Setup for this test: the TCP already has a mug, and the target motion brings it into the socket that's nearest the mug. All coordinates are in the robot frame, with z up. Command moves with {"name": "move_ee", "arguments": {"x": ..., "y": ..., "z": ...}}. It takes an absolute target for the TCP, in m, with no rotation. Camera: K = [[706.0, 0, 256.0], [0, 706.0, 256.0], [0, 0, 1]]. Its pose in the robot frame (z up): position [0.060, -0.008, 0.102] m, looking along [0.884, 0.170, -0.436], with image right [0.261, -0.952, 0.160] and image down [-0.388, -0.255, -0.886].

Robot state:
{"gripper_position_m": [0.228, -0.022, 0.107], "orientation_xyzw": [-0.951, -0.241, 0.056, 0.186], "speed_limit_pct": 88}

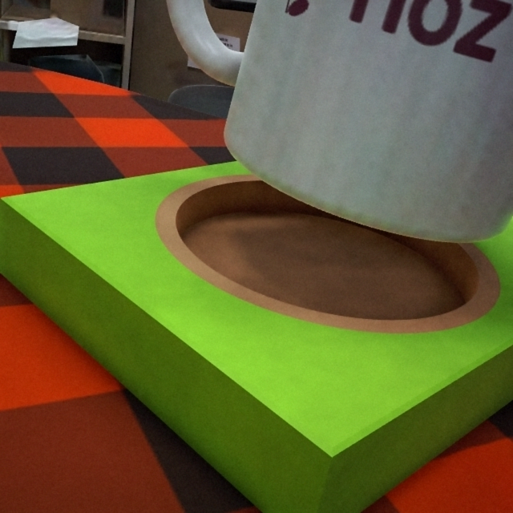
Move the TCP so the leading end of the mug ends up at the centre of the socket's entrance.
{"name": "move_ee", "arguments": {"x": 0.216, "y": -0.017, "z": 0.092}}
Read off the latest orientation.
[-0.951, -0.241, 0.056, 0.186]
